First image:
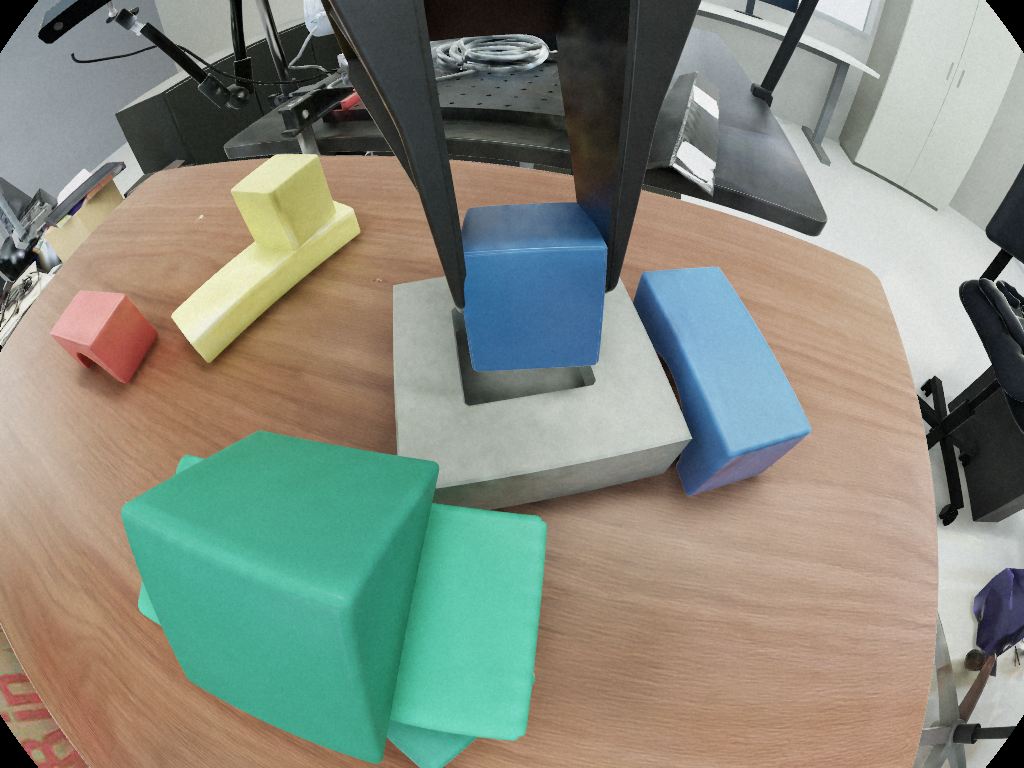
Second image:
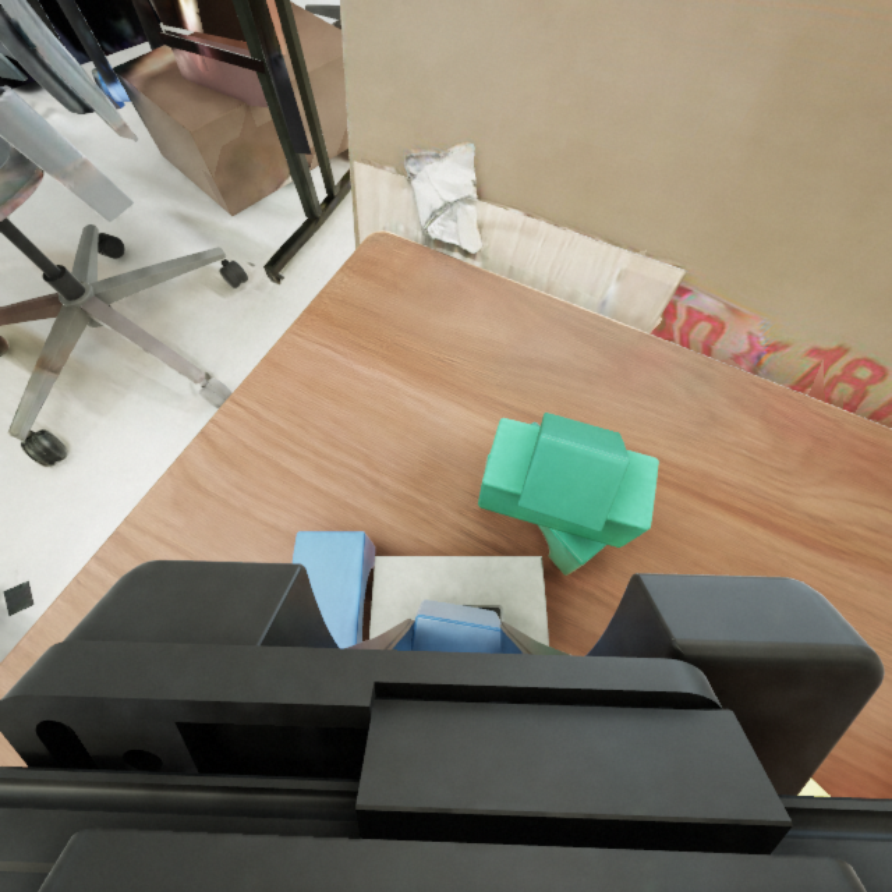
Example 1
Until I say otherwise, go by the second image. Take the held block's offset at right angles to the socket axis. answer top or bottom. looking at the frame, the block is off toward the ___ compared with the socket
top

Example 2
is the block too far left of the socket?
yes

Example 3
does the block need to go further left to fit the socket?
no

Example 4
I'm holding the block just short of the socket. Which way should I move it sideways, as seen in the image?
Right.

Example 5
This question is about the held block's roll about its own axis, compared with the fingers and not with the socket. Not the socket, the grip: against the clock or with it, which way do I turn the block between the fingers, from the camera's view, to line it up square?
against

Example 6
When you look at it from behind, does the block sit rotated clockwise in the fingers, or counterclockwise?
clockwise

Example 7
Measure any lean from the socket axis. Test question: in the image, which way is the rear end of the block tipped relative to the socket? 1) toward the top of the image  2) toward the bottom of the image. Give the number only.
2

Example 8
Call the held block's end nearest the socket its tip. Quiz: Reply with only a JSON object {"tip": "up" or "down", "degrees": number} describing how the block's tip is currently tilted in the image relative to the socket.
{"tip": "up", "degrees": 15.2}

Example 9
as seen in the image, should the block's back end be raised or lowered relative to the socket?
it should be raised.

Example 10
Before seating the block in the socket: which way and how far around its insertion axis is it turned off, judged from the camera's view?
clockwise 9.0°
